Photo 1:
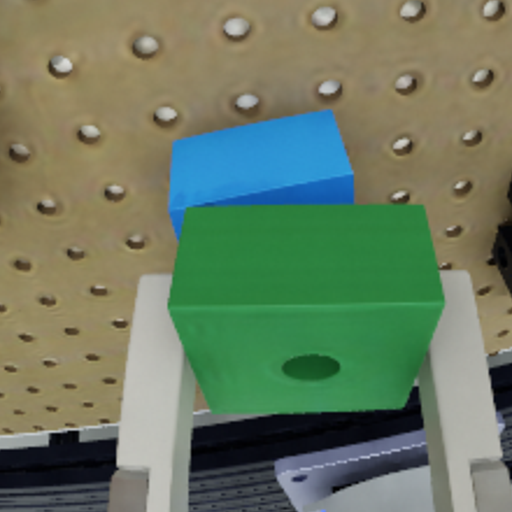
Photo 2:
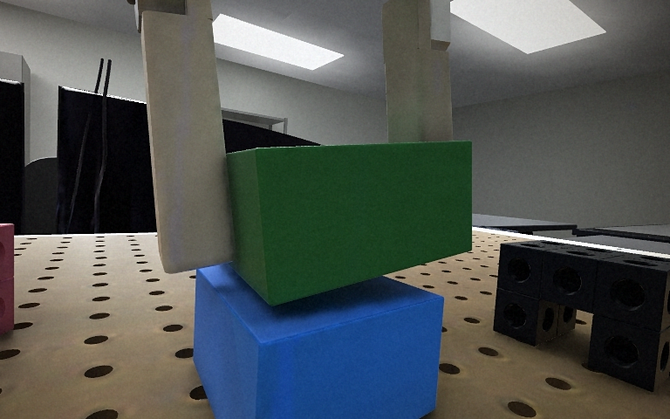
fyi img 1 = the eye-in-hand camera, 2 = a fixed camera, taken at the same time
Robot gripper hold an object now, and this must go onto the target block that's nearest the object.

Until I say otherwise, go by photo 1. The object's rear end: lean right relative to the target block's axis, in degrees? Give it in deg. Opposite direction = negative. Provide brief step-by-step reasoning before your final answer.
Leading end at (305, 276)
30 mm back along its center line: (307, 367)
If it were straight, that would be at (323, 365)
The difference has a component of 16.2 px left
At about 3.8 px/mm, that's 16.2 / 3.8 = 4.3 mm
Its rear end leans asin(4.3 / 30) = 8° that way, so its leading end points right
Final answer: -8
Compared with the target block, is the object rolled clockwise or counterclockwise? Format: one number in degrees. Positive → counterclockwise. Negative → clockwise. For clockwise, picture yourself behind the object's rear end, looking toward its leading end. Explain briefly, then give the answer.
Across its leading end, its midline runs from (202, 278) to (407, 275)
Matched to the target block, that would run from (204, 283) to (408, 268)
So it's rolled about 5° clockwise
Final answer: -5
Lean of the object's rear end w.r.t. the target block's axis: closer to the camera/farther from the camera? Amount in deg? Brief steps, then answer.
If it were straight, the object would be seen about 52° from end-on
It's seen about 53° from end-on
Its rear end leans 53 - 52 = 1° farther from the camera, so its leading end points closer to the camera
Final answer: 1 deg farther
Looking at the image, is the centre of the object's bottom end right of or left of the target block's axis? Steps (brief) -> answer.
Leading end at (305, 276), target block at (270, 265)
Gap along the axis ≈ 8.5 mm
Pushed straight on, it lands at (301, 255)
Its miss has a component of 32.3 px right
Scale that way ≈ 3.25 px/mm
Offset = 32.3 / 3.25 = 9.9 mm
Final answer: Right
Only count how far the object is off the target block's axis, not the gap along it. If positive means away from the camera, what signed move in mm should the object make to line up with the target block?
+2.5 mm
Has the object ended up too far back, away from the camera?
No
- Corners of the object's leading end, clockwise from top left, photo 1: (184, 205), (424, 203), (394, 327), (217, 330)
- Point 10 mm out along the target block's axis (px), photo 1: (273, 291)
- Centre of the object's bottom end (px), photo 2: (330, 249)
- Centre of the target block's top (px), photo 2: (305, 281)
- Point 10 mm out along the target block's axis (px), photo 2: (307, 247)
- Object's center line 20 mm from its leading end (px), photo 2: (327, 186)
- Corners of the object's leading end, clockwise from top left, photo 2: (210, 248), (358, 223), (477, 251), (270, 307)
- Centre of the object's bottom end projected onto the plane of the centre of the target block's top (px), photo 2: (329, 276)
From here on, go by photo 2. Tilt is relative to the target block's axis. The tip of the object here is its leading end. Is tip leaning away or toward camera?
away
